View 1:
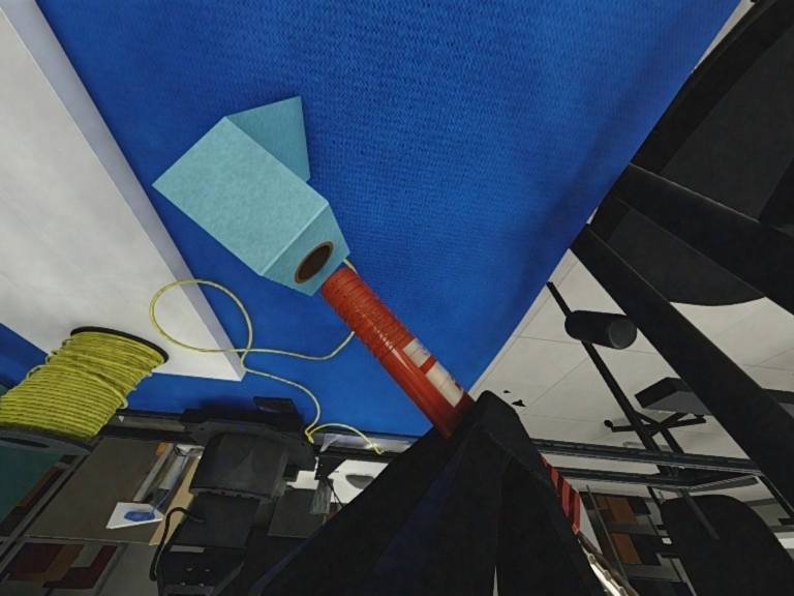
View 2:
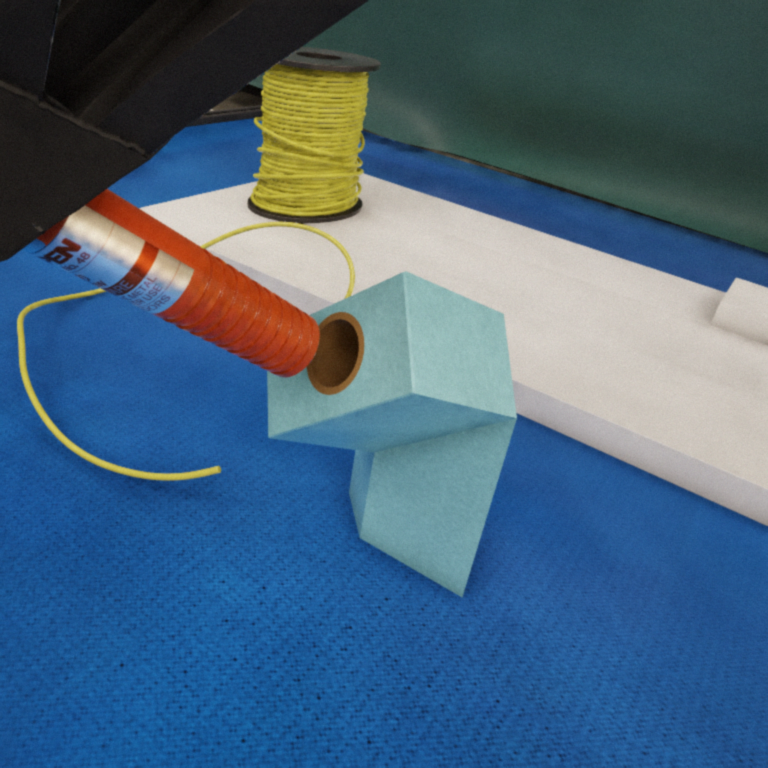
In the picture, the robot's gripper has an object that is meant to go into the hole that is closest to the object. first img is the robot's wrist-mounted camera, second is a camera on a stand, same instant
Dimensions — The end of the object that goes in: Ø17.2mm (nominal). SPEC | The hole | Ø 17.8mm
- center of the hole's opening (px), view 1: (314, 262)
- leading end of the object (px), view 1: (336, 281)
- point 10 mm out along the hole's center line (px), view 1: (333, 278)
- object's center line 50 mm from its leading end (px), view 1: (419, 374)
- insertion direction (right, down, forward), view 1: [-0.77, -0.64, 0.02]
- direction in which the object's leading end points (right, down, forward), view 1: [-0.67, -0.72, 0.18]
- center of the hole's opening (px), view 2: (334, 353)
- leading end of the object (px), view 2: (295, 346)
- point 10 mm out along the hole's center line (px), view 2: (304, 345)
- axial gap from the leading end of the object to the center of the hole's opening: 11 mm
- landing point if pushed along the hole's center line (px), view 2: (327, 355)
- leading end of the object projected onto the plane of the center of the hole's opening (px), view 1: (316, 264)

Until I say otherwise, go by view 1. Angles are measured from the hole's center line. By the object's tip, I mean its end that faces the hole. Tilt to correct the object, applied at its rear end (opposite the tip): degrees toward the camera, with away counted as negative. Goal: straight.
-8°

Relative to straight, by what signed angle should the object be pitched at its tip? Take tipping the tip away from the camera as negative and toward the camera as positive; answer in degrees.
+8°

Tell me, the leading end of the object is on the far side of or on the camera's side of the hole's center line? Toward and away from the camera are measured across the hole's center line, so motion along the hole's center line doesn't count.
far side

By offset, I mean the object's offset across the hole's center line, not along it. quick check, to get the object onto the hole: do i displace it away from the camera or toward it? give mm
toward the camera, 2 mm

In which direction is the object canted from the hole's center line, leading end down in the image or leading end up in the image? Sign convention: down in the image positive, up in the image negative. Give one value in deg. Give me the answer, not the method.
-8
